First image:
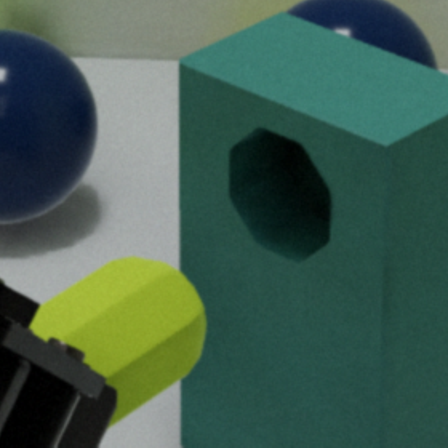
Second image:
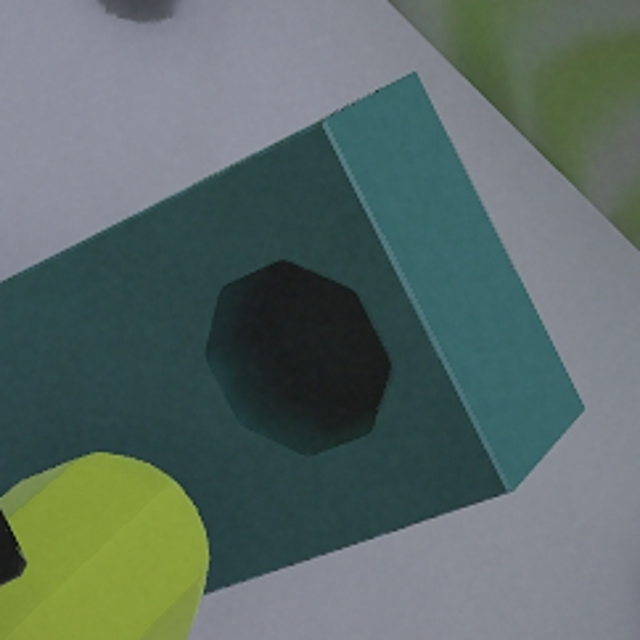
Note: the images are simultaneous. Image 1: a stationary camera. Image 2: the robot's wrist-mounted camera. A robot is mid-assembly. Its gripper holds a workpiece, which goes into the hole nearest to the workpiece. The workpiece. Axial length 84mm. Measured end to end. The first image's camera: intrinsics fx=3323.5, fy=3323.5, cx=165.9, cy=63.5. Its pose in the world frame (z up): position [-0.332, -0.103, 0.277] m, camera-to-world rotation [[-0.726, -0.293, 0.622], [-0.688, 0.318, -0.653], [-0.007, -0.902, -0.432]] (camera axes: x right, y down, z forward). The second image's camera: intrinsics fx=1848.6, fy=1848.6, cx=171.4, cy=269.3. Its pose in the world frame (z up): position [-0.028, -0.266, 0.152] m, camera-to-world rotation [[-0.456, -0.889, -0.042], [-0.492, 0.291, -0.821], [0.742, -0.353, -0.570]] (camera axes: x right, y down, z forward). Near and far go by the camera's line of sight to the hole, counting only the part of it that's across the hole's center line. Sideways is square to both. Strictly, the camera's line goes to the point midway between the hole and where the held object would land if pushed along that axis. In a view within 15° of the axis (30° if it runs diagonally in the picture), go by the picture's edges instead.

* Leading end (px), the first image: (169, 305)
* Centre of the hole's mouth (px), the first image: (279, 195)
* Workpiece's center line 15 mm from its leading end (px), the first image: (99, 351)
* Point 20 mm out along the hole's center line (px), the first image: (184, 243)
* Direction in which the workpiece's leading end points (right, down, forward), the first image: [0.64, -0.37, 0.68]
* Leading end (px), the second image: (140, 525)
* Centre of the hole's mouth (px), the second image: (295, 359)
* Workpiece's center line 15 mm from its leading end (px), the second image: (50, 610)
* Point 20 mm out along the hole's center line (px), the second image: (200, 431)
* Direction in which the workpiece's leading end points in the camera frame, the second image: [0.49, -0.36, 0.79]
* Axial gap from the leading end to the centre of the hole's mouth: 0.0281 m
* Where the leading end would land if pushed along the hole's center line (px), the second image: (279, 414)
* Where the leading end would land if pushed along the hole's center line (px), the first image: (302, 234)
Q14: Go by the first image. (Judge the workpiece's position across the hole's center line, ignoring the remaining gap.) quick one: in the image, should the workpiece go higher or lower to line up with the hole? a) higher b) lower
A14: a
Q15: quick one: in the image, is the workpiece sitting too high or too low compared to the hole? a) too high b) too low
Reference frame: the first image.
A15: b
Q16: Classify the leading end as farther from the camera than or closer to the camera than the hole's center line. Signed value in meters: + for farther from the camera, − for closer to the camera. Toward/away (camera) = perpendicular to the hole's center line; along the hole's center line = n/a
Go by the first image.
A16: -0.0005
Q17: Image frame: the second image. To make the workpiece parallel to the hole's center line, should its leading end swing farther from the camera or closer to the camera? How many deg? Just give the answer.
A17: Farther, 3°
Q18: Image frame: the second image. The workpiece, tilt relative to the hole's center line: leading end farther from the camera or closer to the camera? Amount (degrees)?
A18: Closer, 3°
